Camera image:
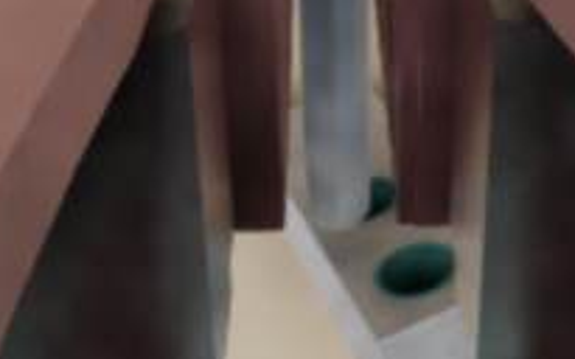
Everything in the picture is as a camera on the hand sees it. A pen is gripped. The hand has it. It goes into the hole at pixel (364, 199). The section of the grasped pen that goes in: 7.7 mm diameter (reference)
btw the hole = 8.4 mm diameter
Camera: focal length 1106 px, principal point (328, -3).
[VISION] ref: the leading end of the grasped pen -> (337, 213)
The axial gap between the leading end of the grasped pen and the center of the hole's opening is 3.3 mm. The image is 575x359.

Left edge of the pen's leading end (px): (305, 217)
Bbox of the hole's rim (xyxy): [332, 180, 396, 220]
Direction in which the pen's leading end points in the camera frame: [0.02, 0.90, 0.44]
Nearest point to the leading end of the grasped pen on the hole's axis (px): (357, 178)
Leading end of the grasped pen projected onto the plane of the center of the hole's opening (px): (345, 236)

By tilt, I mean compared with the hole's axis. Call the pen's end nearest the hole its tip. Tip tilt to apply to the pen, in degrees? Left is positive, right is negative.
-14°

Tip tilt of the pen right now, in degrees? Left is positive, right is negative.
+14°

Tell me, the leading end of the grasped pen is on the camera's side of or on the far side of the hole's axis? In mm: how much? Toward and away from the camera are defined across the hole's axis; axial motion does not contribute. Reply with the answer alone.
6.4 mm to the camera's side

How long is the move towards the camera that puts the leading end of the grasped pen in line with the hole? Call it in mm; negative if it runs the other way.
-6.4

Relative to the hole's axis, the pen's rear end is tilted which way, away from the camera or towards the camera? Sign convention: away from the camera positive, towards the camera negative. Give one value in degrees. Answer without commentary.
-6
